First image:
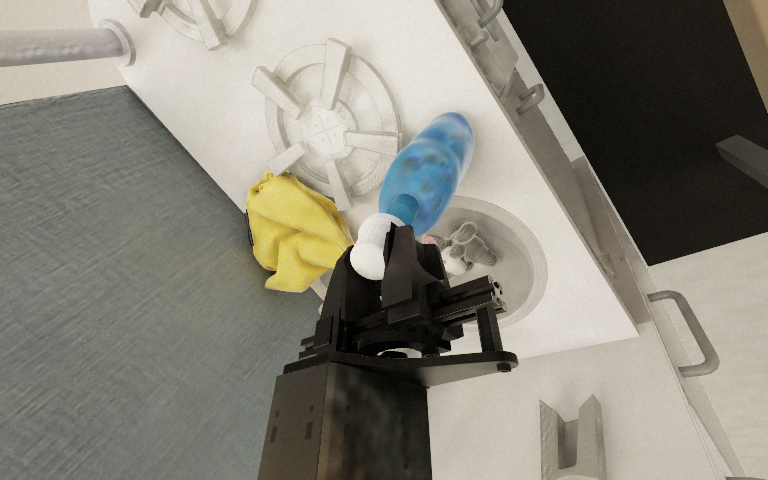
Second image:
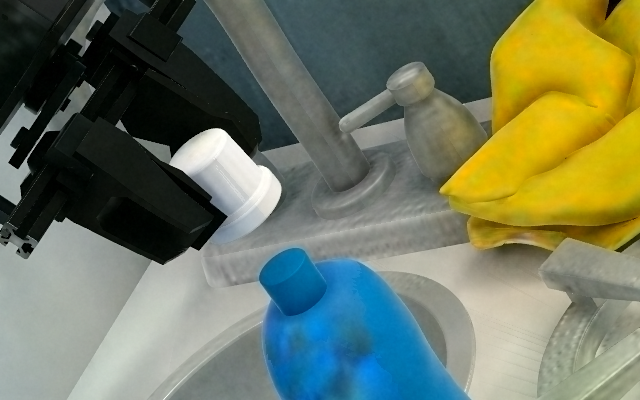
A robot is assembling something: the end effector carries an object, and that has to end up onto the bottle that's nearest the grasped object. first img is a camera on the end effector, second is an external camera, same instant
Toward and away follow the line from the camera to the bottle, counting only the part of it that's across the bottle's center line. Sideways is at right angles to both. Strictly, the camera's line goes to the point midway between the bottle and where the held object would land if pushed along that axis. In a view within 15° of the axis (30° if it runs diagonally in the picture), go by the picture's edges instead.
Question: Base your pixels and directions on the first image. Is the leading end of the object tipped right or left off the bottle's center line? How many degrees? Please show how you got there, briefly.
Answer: Leading end at (385, 235)
20 mm back along its center line: (373, 258)
If it were straight, that would be at (370, 257)
The difference has a component of 3.0 px right
At about 2.23 px/mm, that's 3.0 / 2.23 = 1.3 mm
Its rear end leans asin(1.3 / 20) = 4° that way, so its leading end points left
Answer: 4° left
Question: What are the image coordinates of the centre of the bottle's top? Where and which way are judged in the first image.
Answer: (399, 216)
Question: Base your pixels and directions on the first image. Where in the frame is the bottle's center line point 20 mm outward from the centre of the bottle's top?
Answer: (386, 234)
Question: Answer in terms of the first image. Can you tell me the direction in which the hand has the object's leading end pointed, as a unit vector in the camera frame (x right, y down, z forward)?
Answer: [0.29, -0.53, 0.80]
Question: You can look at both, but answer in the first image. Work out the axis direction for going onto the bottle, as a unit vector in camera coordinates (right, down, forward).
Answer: [0.35, -0.51, 0.78]
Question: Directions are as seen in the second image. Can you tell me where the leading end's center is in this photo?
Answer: (244, 211)
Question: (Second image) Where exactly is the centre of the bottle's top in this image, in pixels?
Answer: (281, 265)
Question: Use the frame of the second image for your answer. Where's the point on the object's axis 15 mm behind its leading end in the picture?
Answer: (213, 174)
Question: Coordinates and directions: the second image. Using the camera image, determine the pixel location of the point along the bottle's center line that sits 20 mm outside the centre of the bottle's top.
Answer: (244, 213)
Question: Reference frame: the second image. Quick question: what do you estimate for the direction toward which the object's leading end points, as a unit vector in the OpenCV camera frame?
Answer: [0.56, 0.69, 0.46]
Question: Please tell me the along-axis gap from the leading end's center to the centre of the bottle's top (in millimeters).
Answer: 20.3
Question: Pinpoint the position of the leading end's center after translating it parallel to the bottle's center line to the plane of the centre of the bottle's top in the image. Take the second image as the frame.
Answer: (281, 264)
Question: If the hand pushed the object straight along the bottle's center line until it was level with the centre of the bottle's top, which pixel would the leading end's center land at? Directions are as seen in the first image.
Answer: (398, 216)
